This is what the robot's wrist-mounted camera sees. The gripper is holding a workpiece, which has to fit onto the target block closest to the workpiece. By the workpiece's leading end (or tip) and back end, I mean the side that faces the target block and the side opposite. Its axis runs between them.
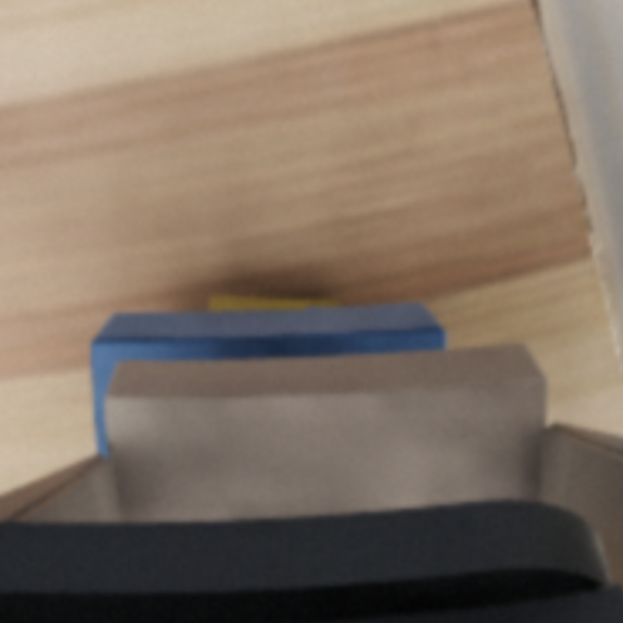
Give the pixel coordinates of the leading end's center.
(325, 443)
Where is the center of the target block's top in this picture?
(271, 418)
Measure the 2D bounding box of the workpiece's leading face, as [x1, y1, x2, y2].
[114, 342, 528, 528]
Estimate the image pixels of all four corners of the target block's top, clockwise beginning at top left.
(87, 338), (447, 326), (451, 487), (97, 500)
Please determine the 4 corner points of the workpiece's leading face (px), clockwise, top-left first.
(114, 360), (528, 342), (523, 509), (127, 528)
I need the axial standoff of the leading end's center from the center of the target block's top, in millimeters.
21 mm
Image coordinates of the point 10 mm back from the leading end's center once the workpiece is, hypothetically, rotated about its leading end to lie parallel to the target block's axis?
(329, 463)
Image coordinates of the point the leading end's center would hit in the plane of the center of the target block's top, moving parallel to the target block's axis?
(318, 407)
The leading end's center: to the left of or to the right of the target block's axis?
Right
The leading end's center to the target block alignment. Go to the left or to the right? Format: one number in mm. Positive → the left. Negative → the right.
8
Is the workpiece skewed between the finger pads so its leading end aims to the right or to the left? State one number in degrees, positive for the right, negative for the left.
0
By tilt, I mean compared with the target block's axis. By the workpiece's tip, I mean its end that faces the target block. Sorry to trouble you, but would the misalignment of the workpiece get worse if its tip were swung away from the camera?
No
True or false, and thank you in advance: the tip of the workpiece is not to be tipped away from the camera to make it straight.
False
